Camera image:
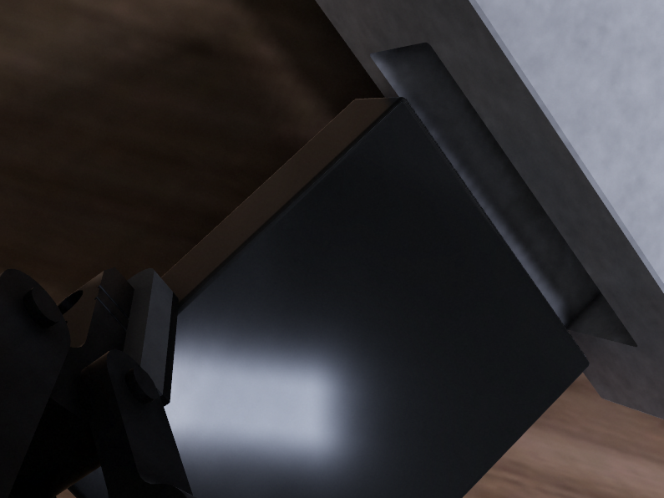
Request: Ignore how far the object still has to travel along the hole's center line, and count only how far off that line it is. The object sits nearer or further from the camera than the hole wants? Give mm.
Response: Further, 9 mm.
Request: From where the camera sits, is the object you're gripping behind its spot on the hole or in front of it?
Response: Behind
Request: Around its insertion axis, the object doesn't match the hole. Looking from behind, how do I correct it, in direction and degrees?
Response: Counter-clockwise by 2.3°
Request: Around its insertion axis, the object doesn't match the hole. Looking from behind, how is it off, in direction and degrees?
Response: Clockwise by 2.3°
